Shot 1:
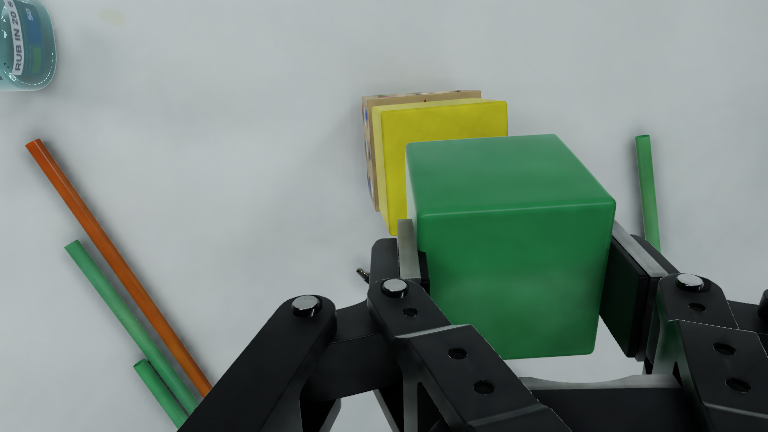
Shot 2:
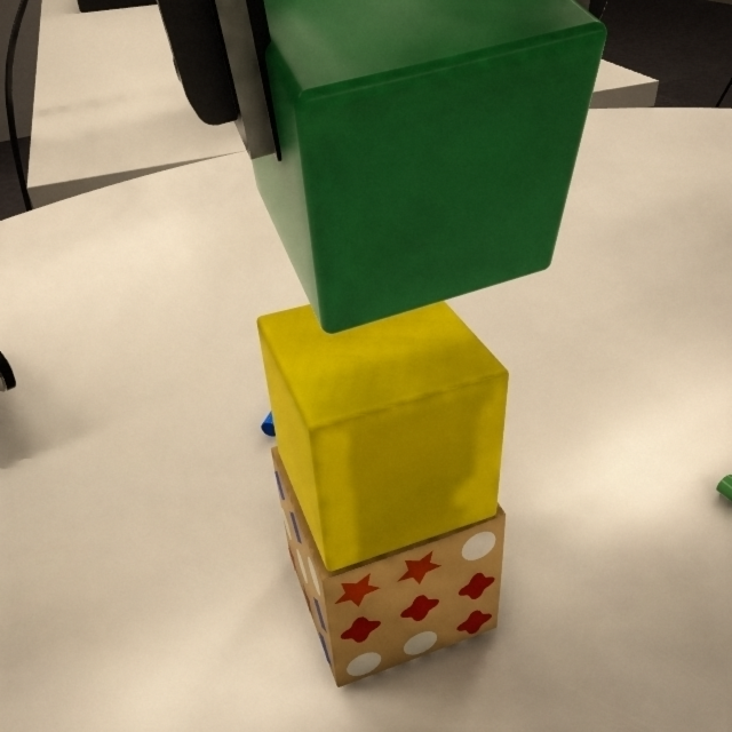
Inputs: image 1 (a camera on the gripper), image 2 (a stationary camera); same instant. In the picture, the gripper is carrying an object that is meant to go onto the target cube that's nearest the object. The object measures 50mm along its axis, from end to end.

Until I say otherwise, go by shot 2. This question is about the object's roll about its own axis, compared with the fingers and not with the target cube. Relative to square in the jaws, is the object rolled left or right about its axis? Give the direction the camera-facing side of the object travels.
right
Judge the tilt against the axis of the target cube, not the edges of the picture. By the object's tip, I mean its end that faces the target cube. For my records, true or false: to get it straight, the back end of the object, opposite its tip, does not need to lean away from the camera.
False
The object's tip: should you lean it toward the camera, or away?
toward
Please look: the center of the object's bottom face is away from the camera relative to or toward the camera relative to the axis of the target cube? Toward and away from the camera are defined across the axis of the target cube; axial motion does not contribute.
toward
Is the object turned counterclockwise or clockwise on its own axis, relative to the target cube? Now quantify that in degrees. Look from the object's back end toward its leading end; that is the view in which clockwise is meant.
clockwise, 1°
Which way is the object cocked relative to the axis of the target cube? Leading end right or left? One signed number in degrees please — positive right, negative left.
-1
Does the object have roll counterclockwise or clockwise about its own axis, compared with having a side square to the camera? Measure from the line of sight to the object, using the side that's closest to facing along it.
counterclockwise
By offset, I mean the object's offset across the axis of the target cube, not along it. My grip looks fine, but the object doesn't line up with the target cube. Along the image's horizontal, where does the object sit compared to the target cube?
To the right of it.
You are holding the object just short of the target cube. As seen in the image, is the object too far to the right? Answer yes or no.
Yes
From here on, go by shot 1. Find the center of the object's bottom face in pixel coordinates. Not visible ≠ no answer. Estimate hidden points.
[479, 204]
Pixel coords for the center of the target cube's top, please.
[447, 170]
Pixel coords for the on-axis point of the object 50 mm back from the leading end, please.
[513, 289]
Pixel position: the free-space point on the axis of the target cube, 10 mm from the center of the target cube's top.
[453, 173]
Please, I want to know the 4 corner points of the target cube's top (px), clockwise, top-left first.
[379, 110], [508, 100], [511, 225], [389, 237]
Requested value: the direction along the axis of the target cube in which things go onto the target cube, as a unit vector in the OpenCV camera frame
[-0.09, -0.22, 0.97]
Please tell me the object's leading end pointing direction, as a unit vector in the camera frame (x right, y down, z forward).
[-0.03, -0.46, 0.89]
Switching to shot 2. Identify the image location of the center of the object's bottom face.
[395, 228]
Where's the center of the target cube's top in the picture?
[374, 341]
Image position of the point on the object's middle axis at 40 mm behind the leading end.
[397, 48]
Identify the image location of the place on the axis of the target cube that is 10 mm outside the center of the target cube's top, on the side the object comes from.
[372, 307]
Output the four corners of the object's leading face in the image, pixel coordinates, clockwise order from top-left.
[256, 189], [450, 140], [553, 271], [325, 341]
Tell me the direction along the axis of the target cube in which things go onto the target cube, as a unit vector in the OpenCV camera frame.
[0.05, 0.80, 0.60]
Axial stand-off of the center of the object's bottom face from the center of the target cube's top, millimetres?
33.2 mm
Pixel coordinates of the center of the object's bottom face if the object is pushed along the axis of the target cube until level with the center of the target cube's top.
[398, 353]
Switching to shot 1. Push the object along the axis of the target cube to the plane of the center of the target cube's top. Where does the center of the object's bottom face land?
[457, 187]
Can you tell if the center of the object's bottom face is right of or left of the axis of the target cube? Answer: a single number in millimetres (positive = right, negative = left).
4.1
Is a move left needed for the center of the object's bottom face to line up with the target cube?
yes
